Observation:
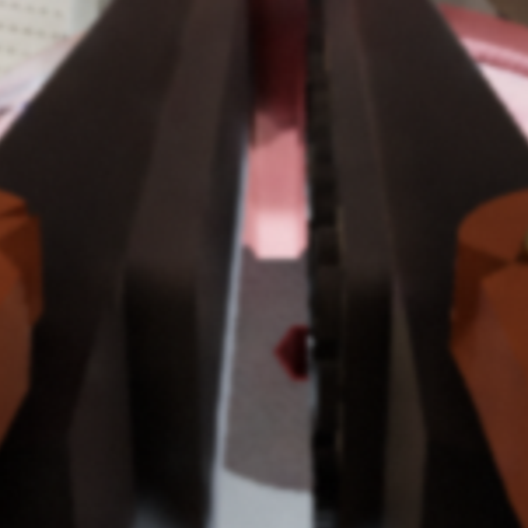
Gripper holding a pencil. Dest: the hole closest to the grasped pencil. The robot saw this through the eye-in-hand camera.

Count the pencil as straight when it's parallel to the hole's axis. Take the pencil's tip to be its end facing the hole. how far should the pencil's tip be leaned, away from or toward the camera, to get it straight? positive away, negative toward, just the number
+6°

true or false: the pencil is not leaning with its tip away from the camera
true

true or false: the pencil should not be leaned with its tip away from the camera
false

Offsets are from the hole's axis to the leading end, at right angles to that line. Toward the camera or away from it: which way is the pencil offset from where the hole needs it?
Toward

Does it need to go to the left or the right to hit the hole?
right

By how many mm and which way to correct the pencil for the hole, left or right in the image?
4.2 mm right

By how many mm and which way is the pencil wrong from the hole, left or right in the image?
4.2 mm left
